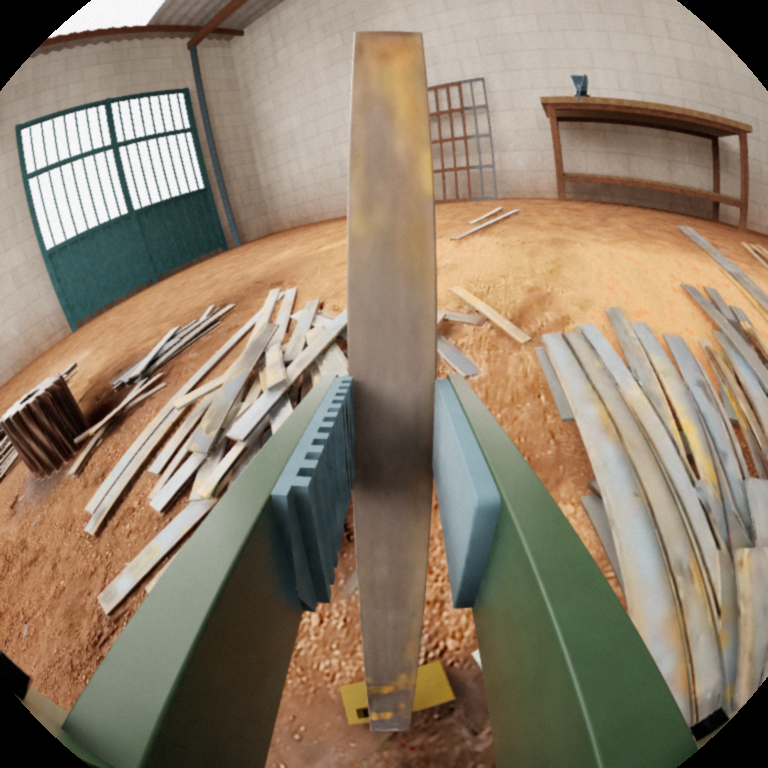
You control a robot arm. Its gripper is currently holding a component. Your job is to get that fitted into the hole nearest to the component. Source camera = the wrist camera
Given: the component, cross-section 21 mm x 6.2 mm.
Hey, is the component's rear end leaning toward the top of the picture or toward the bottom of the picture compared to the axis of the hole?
up
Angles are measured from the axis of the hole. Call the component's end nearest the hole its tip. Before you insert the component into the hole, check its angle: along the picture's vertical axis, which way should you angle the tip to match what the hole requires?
Up
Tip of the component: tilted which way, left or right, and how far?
9° to the left
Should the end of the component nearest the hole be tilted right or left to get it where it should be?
right
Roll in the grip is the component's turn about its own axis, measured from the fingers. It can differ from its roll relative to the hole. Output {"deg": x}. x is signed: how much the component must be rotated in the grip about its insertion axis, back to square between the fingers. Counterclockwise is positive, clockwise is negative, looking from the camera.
{"deg": -3}
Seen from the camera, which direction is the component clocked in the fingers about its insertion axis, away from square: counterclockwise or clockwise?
counterclockwise
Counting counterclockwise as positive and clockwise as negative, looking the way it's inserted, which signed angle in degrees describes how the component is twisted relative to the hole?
-12°
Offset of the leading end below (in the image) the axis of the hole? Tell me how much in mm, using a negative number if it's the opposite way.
+10.4
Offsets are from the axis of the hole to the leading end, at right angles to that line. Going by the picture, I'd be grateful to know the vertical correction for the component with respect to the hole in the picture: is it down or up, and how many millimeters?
Up, 10.4 mm
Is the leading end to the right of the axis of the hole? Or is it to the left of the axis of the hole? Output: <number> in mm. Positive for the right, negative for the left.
+9.9
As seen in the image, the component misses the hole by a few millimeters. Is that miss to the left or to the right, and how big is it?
To the right, 9.9 mm
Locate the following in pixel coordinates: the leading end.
[390, 726]
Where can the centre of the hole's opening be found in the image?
[374, 710]
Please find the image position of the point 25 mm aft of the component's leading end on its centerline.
[390, 710]
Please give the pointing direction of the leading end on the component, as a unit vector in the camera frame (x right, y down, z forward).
[0.01, 0.99, 0.16]
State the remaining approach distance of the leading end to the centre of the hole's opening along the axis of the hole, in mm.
Hard to tell when looking along the axis: probably 0 to 12 mm. A side view would help.
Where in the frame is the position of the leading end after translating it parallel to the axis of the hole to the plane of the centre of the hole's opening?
[392, 726]
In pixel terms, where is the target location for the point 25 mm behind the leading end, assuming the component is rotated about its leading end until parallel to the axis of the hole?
[381, 728]
